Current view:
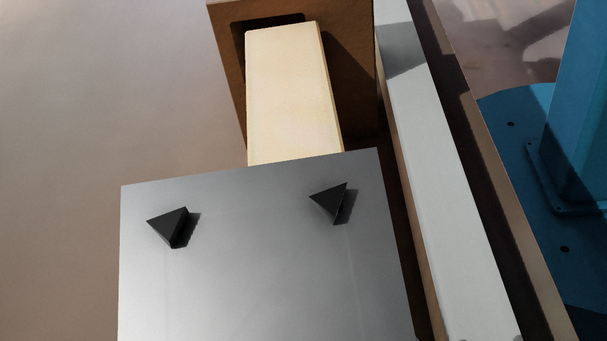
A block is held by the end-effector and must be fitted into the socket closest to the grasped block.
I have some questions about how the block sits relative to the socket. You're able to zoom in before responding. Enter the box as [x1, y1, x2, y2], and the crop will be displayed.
[160, 0, 410, 250]
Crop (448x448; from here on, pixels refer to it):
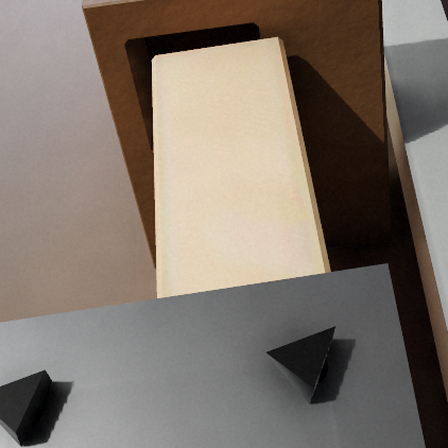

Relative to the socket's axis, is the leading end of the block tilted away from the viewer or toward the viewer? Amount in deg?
2° toward

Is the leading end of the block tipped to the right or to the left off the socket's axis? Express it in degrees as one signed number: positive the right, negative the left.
-4

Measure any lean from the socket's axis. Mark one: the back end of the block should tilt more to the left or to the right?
left

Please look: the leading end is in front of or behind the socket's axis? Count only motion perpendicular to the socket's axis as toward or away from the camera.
Behind

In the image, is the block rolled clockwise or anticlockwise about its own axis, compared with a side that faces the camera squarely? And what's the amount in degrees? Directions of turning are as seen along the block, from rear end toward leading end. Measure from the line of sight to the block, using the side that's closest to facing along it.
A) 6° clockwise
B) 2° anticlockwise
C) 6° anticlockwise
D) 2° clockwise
B
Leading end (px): (225, 101)
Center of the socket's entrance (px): (202, 91)
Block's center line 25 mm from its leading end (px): (232, 158)
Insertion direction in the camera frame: [-0.03, -0.70, 0.72]
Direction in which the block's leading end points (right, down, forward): [-0.09, -0.72, 0.69]
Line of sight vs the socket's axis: 31°
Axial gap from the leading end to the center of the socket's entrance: 2.8 mm
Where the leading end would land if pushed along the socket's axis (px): (225, 95)
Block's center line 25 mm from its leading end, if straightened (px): (226, 156)
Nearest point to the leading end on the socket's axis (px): (201, 96)
